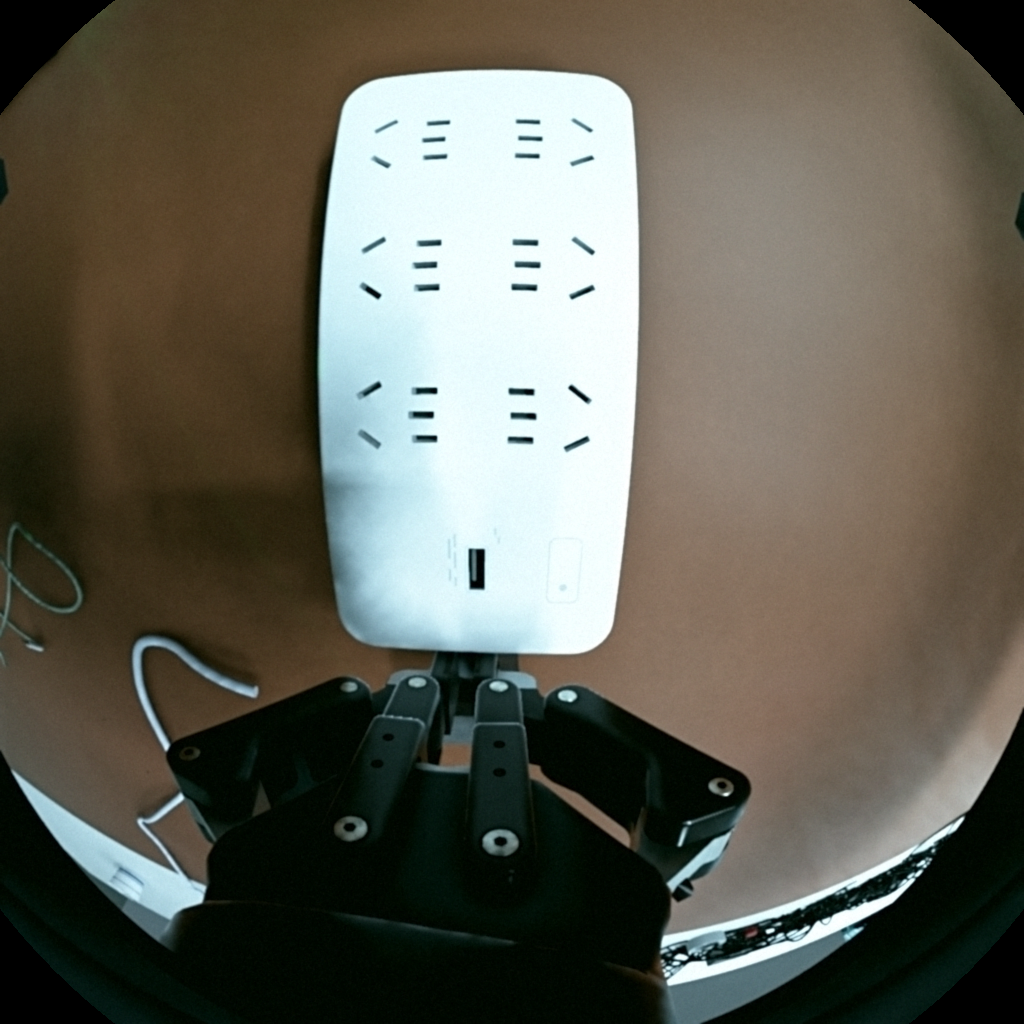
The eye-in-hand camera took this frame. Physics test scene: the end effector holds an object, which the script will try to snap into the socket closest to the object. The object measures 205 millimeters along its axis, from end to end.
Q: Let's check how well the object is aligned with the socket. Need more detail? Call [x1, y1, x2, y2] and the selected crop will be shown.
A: [360, 600, 510, 750]
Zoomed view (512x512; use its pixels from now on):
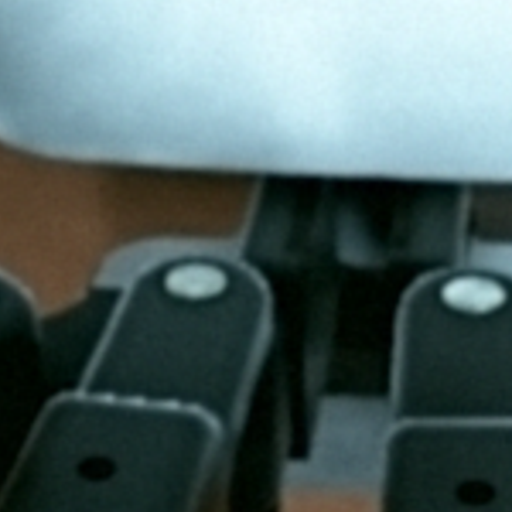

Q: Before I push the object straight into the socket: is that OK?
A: Not yet. Tilt the object's tail end 4° nearer to the camera, pivoting on its leading end. Then slide it straight in.
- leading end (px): (374,246)
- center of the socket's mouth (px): (379,313)
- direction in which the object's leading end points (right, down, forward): [-0.03, 0.96, 0.28]
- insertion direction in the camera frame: [-0.02, 0.94, 0.35]
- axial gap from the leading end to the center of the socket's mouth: 10 mm
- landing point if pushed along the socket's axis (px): (377,312)
